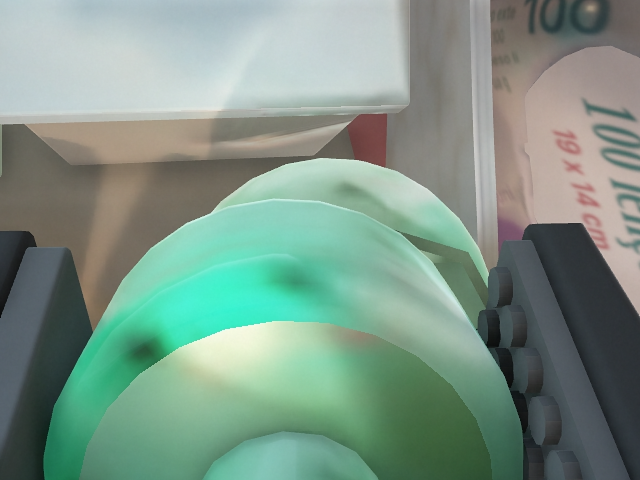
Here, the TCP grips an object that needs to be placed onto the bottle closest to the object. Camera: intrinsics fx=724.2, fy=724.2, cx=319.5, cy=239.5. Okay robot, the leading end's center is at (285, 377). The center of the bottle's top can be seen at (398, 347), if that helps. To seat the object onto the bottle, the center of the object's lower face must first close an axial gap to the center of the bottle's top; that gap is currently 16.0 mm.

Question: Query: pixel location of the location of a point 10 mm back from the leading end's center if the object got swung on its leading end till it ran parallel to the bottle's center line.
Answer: (302, 396)

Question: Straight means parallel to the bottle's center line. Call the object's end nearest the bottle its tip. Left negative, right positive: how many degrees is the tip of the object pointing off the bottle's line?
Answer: 6°

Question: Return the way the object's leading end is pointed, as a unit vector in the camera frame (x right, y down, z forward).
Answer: [-0.06, -0.31, 0.95]

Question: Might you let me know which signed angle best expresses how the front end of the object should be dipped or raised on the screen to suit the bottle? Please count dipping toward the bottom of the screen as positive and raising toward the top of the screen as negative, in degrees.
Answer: +20°

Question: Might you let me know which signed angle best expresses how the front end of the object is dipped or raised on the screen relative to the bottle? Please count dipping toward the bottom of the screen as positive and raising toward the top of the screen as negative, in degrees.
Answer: -20°

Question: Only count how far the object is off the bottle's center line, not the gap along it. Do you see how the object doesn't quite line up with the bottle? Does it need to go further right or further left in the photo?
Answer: It needs to go further right.

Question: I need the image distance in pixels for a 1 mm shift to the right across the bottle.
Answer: 8.3

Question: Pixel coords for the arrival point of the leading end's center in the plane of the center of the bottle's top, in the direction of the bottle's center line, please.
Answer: (266, 356)

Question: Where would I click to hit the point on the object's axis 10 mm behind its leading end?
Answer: (287, 440)

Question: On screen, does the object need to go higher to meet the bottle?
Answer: Yes
